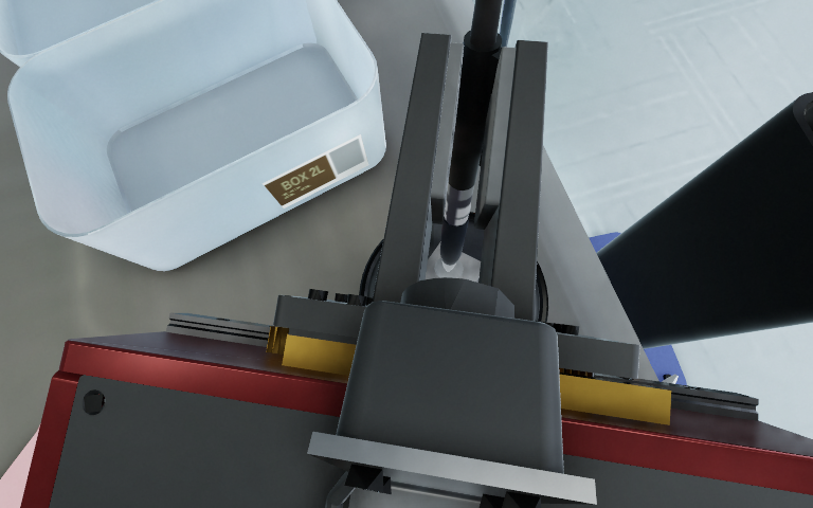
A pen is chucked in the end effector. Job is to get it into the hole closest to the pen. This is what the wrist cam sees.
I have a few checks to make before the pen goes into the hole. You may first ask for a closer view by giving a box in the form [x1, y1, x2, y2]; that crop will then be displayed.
[390, 210, 500, 320]
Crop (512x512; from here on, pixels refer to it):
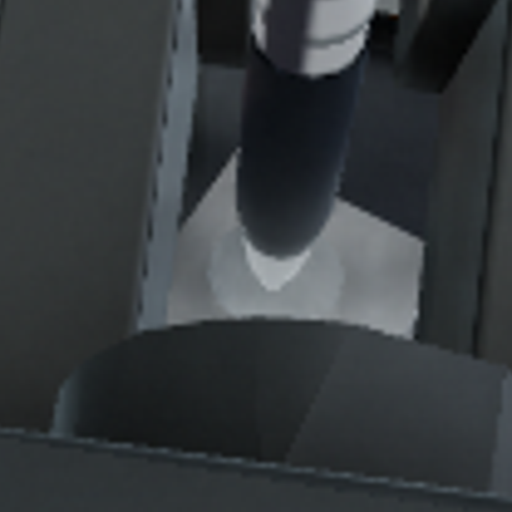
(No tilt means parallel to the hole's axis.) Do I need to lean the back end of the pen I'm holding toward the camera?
No.
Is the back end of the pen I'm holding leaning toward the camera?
Yes.
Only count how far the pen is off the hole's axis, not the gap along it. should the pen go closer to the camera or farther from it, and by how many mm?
farther from the camera, 6 mm
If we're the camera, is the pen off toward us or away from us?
toward us
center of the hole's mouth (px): [275, 273]
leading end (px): [272, 280]
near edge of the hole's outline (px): [267, 330]
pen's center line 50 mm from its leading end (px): [308, 41]
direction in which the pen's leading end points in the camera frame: [0.03, 0.46, 0.89]
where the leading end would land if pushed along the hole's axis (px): [267, 315]
